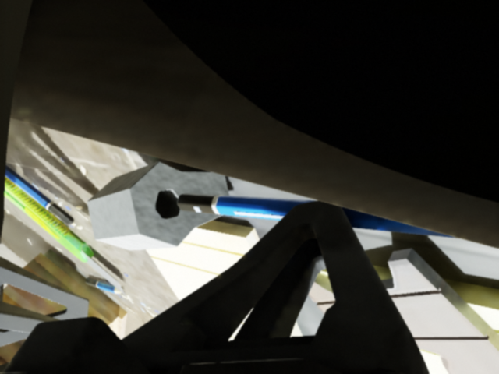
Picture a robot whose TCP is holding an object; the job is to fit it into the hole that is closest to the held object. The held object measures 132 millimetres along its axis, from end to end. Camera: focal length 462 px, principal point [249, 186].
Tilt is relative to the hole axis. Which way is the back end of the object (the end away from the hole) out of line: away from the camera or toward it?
Away from the camera
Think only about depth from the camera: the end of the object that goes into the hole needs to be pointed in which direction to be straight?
Away from the camera
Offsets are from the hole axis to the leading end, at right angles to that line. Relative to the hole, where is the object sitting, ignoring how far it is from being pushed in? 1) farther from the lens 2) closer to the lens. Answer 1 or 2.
1
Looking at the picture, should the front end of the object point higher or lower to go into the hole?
lower
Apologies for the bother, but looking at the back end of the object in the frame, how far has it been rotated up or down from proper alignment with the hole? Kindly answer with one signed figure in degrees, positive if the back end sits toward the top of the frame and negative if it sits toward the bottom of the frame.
-10°
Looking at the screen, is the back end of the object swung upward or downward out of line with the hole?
downward
